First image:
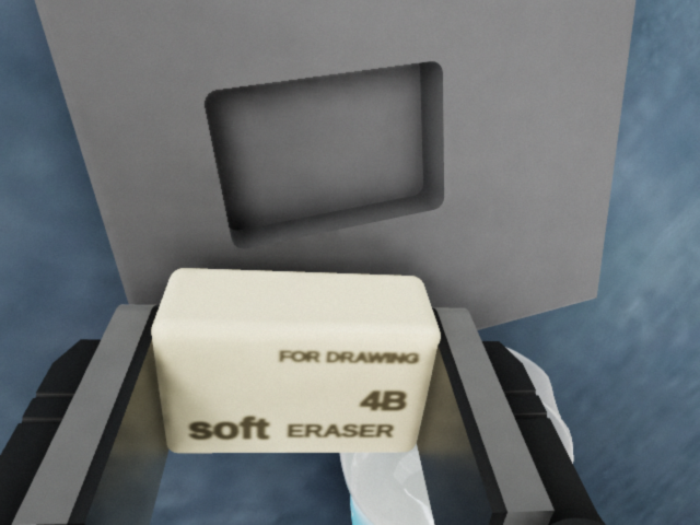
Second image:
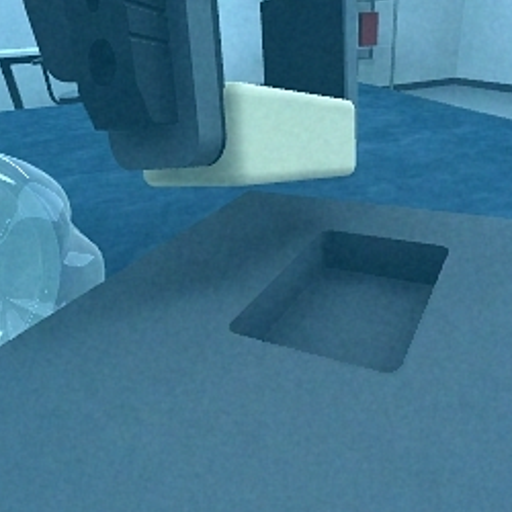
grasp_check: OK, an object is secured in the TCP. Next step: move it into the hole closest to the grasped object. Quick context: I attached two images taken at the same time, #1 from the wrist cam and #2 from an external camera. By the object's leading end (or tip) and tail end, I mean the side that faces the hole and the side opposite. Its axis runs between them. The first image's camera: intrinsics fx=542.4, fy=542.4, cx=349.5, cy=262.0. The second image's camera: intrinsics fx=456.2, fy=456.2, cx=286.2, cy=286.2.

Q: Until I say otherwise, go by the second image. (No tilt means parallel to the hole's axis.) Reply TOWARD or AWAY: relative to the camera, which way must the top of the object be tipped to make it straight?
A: TOWARD
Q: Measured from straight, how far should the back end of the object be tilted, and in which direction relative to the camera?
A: 15°, toward the camera
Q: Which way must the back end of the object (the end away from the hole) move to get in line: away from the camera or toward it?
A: Toward it
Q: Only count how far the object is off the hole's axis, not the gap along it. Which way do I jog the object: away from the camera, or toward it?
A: toward
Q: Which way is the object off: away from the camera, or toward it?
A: away
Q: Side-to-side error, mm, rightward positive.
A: -16.9 mm
